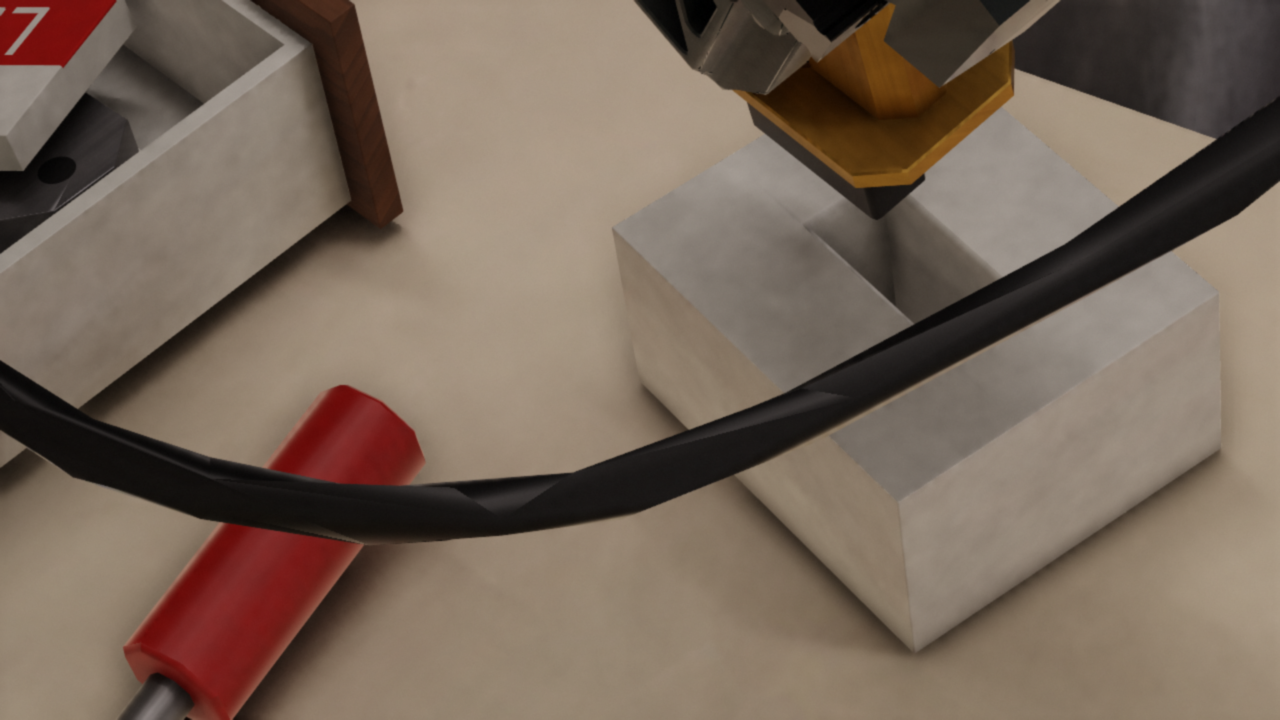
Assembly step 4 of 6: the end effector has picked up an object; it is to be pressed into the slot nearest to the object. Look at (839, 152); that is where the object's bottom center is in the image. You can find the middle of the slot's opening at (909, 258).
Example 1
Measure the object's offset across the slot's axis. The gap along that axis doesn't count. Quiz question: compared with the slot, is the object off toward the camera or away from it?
Away from it

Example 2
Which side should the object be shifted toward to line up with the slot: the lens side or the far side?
the lens side

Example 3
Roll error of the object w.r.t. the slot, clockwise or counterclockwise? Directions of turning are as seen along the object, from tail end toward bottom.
counterclockwise

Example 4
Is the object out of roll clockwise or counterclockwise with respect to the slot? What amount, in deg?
counterclockwise, 4°

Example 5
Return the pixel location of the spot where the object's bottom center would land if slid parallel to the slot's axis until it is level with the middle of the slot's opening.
(850, 243)

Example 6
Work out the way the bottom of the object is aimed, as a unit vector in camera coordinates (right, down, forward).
[0.21, 0.54, 0.82]

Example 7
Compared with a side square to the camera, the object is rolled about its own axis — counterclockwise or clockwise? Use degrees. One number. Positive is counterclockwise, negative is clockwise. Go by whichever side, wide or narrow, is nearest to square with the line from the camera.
30

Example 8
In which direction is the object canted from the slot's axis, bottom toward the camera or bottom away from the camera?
away

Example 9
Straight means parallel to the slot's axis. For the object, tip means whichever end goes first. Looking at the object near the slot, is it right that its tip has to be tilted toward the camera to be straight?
Yes

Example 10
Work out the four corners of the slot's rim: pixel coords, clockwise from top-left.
(804, 223), (882, 174), (1017, 293), (937, 345)

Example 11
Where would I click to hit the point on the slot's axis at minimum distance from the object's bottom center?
(900, 166)

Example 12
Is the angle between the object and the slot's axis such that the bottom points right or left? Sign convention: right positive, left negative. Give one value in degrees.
6

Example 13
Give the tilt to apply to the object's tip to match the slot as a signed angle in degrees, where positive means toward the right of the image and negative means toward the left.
-6°
